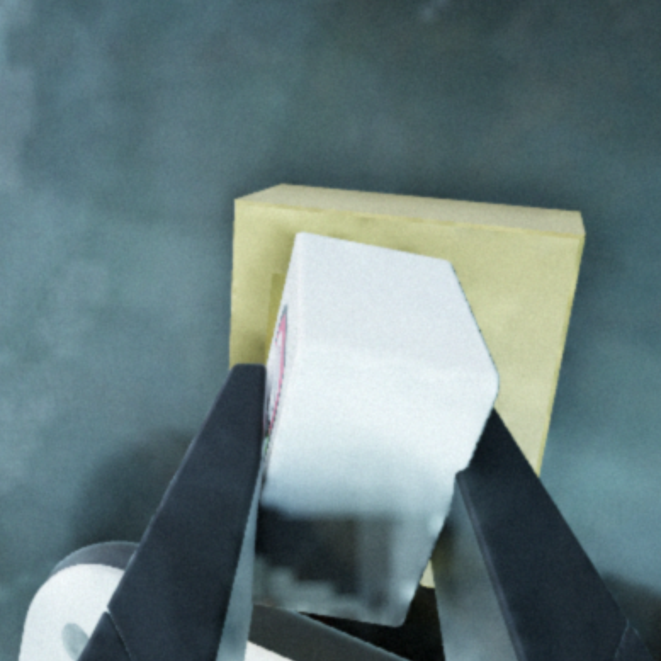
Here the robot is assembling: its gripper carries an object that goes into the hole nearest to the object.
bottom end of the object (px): (340, 360)
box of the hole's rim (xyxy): [258, 272, 408, 508]
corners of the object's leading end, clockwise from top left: (297, 227), (449, 256), (376, 472), (247, 449)
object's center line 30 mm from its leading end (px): (354, 501)
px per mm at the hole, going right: 6.1
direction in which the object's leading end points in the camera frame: [0.03, -0.52, 0.85]
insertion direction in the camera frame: [0.32, -0.32, 0.89]
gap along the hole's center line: 12.4 mm
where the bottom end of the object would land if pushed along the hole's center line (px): (360, 336)
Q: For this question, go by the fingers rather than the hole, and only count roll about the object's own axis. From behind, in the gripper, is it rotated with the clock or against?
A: with
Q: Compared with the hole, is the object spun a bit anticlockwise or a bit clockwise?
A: clockwise
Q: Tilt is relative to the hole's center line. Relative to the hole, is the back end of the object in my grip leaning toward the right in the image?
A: Yes
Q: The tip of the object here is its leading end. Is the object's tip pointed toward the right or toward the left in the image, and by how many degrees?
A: Toward the left, 16.7°
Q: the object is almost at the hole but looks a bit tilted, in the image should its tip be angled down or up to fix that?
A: its tip should be angled down.
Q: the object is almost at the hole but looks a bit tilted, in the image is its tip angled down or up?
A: its tip is angled up.
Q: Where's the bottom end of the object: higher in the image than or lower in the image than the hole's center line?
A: higher
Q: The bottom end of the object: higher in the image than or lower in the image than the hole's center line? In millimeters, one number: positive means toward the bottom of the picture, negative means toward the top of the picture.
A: -10.0
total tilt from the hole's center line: 20.5°
